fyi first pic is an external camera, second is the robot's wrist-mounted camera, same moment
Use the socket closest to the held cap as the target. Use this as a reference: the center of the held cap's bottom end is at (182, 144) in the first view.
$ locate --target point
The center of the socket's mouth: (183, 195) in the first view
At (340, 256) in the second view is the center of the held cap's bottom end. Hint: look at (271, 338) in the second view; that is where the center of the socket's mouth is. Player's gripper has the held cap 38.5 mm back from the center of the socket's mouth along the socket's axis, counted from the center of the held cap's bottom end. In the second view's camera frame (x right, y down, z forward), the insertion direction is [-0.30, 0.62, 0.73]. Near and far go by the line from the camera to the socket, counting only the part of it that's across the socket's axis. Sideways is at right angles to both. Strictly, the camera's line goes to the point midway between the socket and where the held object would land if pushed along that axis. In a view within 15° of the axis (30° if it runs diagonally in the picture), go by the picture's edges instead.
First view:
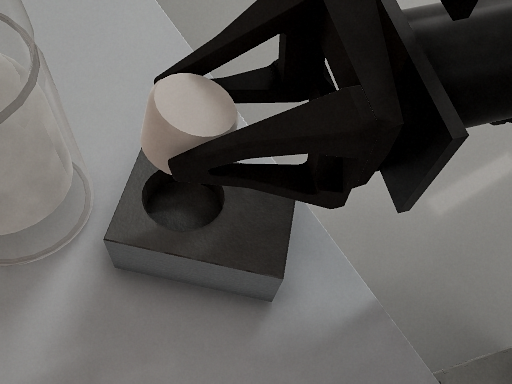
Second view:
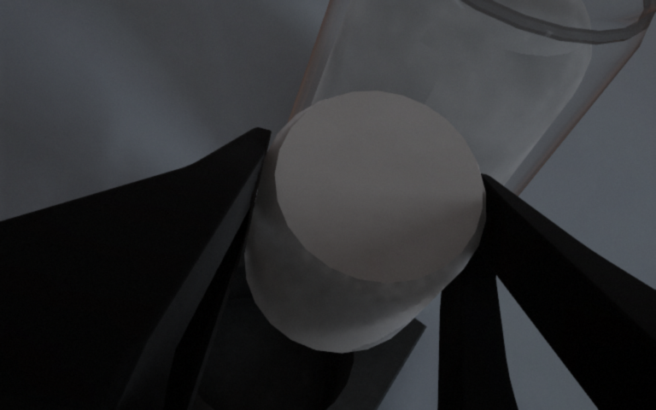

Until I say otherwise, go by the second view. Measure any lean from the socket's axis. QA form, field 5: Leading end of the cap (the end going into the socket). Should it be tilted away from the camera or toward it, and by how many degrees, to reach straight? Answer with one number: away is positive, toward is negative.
-14°
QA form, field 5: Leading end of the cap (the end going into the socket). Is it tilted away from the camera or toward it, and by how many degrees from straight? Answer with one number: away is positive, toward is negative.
14°
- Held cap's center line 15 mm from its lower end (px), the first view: (189, 124)
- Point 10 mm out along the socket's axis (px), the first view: (183, 185)
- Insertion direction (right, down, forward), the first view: [-0.12, 0.52, 0.85]
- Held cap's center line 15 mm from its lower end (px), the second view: (359, 221)
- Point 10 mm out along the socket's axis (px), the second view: (281, 318)
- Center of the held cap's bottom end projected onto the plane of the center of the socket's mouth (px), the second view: (288, 347)
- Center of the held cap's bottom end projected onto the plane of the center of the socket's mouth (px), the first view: (183, 188)
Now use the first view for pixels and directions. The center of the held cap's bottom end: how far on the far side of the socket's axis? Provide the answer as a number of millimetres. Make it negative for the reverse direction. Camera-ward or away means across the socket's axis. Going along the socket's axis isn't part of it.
5
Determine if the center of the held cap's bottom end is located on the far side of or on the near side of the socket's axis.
Far side
